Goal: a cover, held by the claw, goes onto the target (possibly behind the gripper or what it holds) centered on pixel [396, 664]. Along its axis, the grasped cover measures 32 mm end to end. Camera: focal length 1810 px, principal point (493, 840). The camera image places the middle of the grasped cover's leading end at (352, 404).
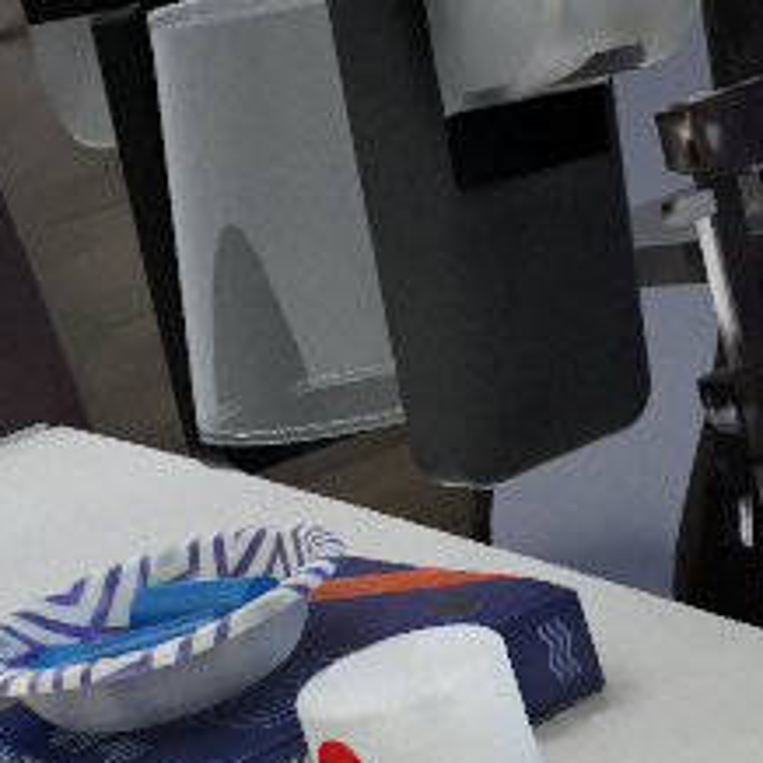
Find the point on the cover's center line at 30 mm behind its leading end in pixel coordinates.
(272, 12)
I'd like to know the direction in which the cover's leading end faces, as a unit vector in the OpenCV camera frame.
[0.17, 0.90, 0.40]
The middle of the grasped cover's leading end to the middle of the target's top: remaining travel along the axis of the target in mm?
18.7 mm
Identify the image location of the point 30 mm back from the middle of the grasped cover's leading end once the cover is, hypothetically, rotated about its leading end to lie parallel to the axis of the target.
(229, 23)
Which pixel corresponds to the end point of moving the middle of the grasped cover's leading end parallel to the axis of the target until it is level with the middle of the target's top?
(420, 613)
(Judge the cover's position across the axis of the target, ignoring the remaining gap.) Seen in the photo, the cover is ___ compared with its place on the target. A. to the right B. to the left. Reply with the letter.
A
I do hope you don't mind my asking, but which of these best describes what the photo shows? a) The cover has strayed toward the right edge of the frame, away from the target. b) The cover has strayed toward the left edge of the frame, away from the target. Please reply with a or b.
a
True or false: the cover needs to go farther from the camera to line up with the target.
False
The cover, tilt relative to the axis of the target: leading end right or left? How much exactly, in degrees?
Left, 6°
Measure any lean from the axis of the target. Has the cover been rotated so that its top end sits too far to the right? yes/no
yes
